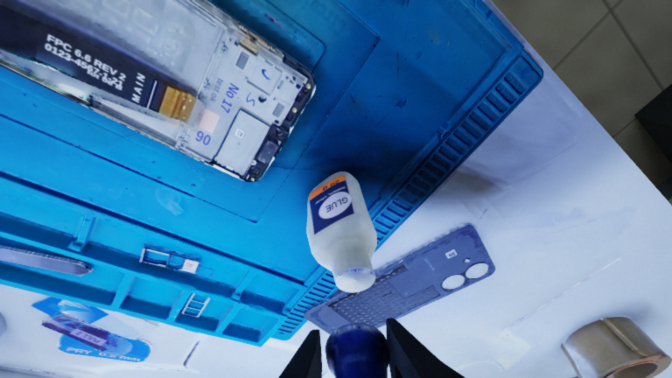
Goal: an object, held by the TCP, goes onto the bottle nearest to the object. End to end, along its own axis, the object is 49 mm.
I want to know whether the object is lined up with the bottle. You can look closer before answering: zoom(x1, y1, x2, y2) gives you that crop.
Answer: zoom(260, 178, 460, 378)
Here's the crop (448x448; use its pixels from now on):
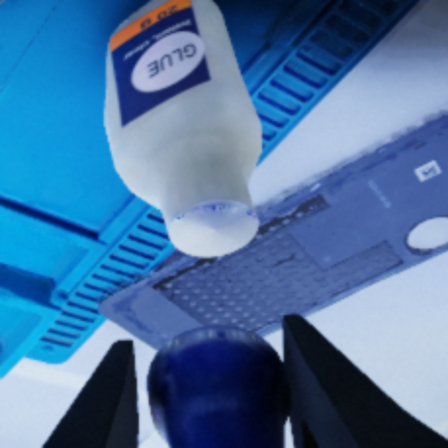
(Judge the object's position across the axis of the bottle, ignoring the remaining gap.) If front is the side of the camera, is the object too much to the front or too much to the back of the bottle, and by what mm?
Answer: Too much to the back, 5 mm.
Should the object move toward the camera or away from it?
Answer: toward
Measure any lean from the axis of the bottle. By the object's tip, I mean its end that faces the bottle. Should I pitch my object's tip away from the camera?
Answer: No.
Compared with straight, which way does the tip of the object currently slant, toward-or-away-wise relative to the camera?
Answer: Away from the camera
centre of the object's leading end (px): (215, 377)
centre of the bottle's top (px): (213, 230)
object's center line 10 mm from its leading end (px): (224, 431)
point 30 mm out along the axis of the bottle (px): (244, 388)
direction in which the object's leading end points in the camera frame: [-0.06, -0.25, 0.97]
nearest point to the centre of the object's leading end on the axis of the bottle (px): (238, 356)
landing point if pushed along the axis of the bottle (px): (195, 249)
